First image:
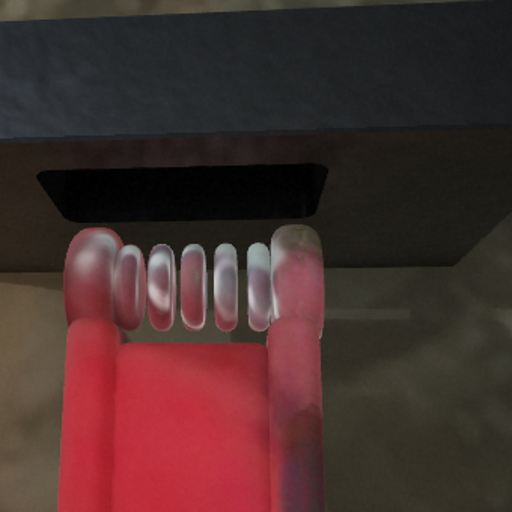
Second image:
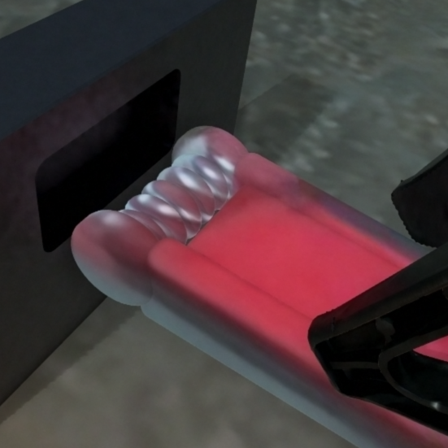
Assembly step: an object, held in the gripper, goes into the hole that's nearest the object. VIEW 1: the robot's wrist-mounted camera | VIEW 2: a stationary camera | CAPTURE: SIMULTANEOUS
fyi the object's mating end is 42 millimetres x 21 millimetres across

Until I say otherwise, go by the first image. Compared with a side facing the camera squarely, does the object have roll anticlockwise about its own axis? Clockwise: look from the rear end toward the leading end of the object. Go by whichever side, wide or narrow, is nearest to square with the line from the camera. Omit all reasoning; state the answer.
yes

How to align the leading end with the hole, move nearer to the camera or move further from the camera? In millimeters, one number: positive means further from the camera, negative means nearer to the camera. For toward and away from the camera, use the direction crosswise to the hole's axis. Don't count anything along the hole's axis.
-8.1

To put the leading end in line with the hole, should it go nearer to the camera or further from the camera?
nearer

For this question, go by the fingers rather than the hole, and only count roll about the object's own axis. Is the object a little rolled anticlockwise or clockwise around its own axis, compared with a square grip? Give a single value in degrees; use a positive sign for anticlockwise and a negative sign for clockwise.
4.0

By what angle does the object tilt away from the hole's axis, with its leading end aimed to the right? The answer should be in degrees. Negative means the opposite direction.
0.4

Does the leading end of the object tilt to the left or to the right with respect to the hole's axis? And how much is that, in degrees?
right, 0.4°

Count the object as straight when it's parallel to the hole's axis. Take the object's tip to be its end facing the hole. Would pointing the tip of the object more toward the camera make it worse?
Yes

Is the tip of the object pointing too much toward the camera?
Yes
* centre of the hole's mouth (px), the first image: (184, 196)
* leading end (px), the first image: (195, 228)
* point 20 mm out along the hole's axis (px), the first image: (183, 315)
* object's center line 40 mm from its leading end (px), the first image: (193, 468)
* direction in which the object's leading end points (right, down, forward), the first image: [0.01, -0.97, 0.26]
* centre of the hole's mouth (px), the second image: (117, 155)
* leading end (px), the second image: (131, 186)
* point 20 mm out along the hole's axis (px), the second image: (198, 197)
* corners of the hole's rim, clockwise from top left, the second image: (33, 167), (182, 64), (174, 147), (44, 258)
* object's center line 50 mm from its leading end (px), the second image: (329, 302)
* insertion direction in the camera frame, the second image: [-0.88, -0.45, 0.16]
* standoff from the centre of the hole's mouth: 2.8 mm
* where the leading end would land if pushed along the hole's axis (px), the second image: (121, 181)
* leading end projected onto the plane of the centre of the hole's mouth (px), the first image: (195, 213)
